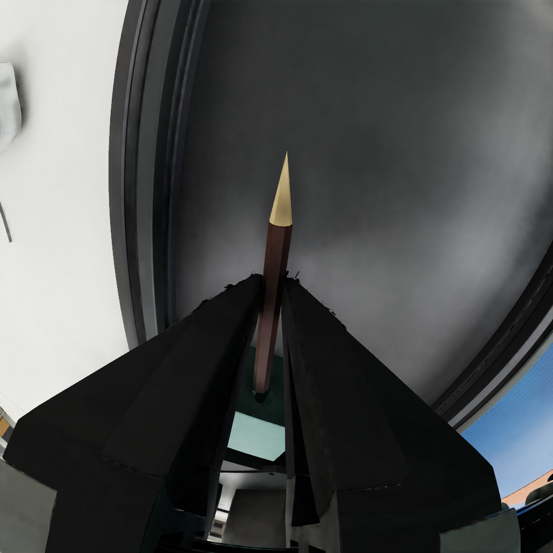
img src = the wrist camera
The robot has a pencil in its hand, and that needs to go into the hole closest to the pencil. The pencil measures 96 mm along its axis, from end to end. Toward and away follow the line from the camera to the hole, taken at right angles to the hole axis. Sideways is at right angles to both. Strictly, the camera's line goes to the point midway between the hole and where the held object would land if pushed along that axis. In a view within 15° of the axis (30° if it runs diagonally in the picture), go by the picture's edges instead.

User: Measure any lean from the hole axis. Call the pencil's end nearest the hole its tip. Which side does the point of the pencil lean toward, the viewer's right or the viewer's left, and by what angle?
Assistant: The viewer's right, 12.1°
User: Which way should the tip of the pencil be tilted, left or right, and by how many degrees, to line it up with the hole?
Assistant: Left, 12.1 degrees
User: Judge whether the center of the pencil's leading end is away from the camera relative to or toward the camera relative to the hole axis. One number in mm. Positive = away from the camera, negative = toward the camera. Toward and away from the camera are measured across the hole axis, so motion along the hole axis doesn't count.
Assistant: +2.1
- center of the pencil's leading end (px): (260, 387)
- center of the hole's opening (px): (264, 395)
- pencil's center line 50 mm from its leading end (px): (272, 297)
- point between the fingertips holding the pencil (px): (272, 289)
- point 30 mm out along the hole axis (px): (287, 355)
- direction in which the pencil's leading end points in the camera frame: [-0.11, 0.84, 0.53]
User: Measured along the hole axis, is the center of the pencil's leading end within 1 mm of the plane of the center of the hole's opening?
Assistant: yes
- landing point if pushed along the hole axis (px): (260, 388)
